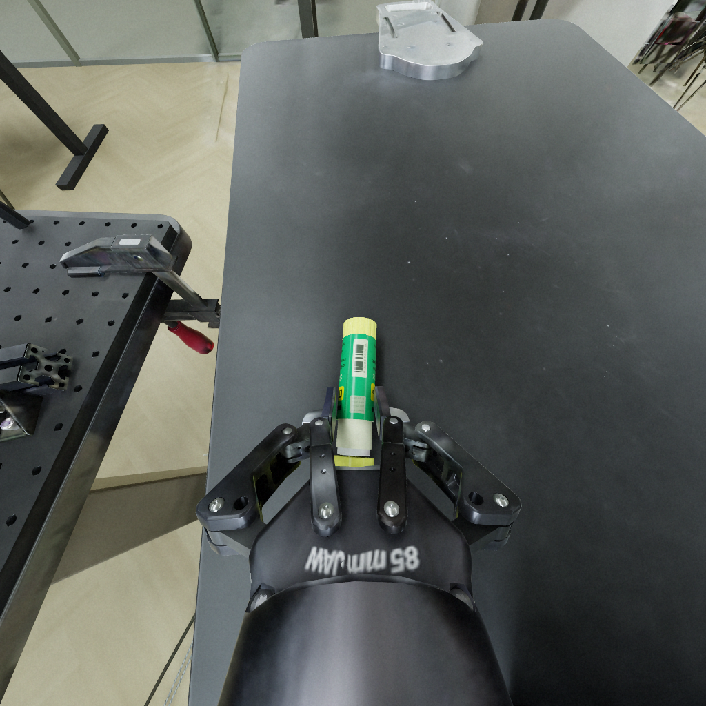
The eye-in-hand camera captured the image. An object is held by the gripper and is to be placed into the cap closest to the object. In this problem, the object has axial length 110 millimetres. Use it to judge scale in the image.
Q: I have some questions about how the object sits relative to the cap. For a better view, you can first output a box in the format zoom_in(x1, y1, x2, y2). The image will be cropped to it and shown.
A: zoom_in(280, 340, 430, 490)
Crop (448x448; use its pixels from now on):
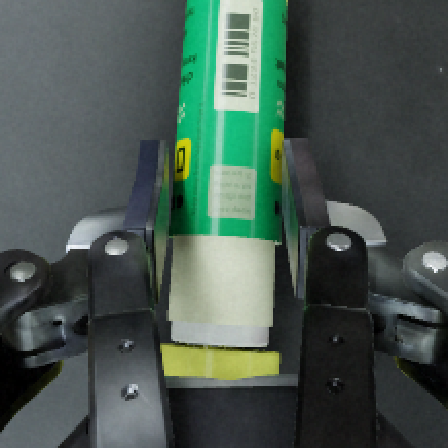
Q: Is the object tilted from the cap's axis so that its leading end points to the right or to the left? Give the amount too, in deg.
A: Right, 1°
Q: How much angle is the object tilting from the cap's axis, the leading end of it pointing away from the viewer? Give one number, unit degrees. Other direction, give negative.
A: 2
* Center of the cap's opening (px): (220, 348)
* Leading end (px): (219, 343)
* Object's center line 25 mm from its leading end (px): (224, 241)
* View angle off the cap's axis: 89°
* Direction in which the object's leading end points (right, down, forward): [-0.06, 0.94, -0.34]
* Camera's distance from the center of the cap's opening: 19.9 cm
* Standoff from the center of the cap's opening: 1 mm
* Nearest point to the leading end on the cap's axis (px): (220, 343)
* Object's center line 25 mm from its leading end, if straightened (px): (225, 241)
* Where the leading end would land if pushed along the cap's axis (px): (218, 348)
